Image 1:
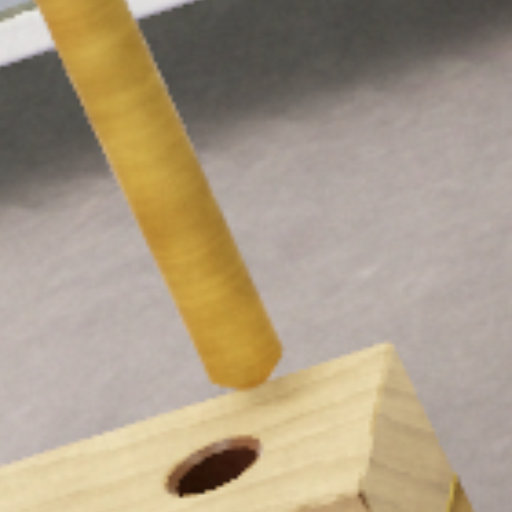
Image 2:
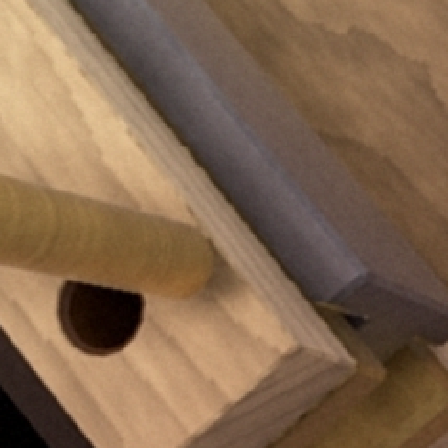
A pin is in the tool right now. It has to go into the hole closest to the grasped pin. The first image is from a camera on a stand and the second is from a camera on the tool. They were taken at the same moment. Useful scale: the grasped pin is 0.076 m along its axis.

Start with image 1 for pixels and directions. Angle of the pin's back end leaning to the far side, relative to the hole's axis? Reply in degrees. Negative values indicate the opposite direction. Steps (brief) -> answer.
If it were straight, the pin would be seen about 66° from end-on
It's seen about 63° from end-on
Its back end leans 66 - 63 = 3° to the near side, so its leading end points to the far side
Answer: -3

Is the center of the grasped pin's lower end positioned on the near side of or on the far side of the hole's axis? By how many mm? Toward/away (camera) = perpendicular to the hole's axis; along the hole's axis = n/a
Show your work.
Image 1: leading end at (253, 377), hole at (212, 464)
Image 2: leading end at (184, 262), hole at (99, 307)
Let g be the gap along the axis, d the offset away from image 1's camera, and s the offset to the right in image 1
s ≈ 5.5 mm
In image 1 it looks 4.5 mm out along the axis: 0.91 g + 0.42 d = 4.5
In image 2 it looks -5.2 mm across the axis (down is positive): -0.96 d + 0.26 s = -5.2
Solving: g = 1.8 mm, d = 6.9 mm
Answer: Far side, 6.9 mm

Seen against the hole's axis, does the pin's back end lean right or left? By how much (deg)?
Right, 1 degree

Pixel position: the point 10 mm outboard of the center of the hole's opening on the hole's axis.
(157, 352)

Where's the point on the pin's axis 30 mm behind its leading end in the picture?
(98, 39)

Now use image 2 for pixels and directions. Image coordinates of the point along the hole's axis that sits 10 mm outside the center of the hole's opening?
(37, 287)

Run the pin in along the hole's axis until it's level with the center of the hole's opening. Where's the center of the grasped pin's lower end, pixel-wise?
(194, 266)

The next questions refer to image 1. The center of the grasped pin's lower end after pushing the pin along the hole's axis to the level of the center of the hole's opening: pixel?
(262, 396)
